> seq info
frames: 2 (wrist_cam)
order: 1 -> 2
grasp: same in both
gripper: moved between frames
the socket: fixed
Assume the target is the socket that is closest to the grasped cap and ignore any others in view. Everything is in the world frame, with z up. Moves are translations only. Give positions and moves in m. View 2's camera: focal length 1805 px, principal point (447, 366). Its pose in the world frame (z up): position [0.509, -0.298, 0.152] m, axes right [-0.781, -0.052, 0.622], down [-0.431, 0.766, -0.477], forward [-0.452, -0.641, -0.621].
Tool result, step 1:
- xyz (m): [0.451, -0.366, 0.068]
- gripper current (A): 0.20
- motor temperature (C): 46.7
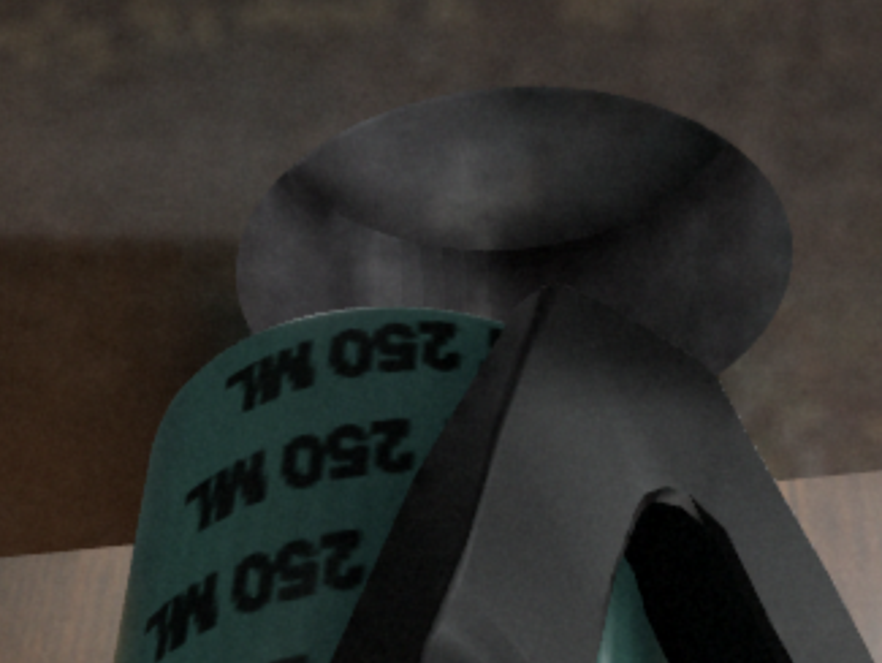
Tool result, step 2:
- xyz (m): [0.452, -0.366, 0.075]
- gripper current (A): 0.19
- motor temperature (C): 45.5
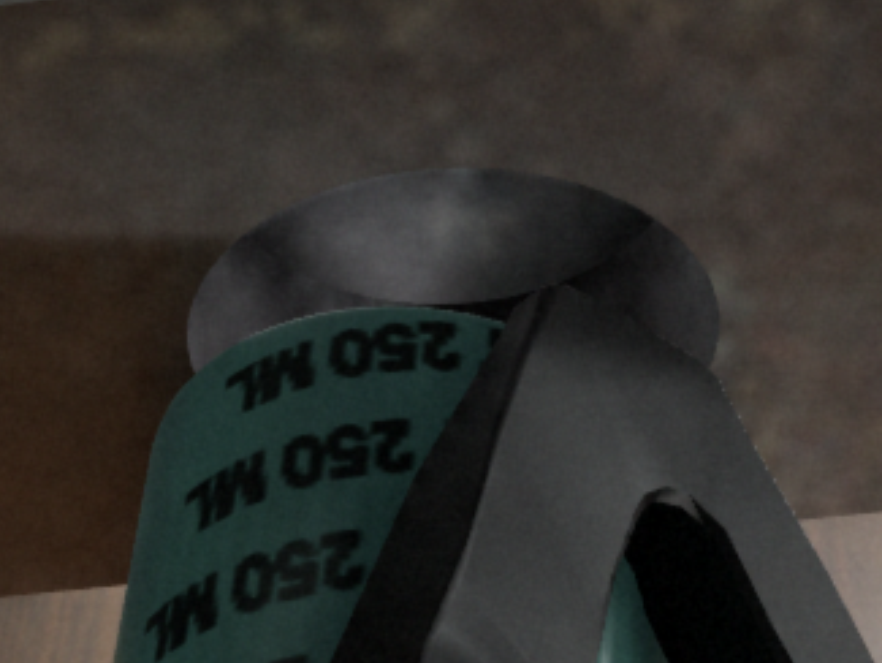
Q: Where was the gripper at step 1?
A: [0.451, -0.366, 0.068]
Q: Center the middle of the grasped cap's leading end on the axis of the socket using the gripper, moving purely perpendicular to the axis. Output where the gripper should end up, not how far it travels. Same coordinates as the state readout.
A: [0.453, -0.366, 0.081]
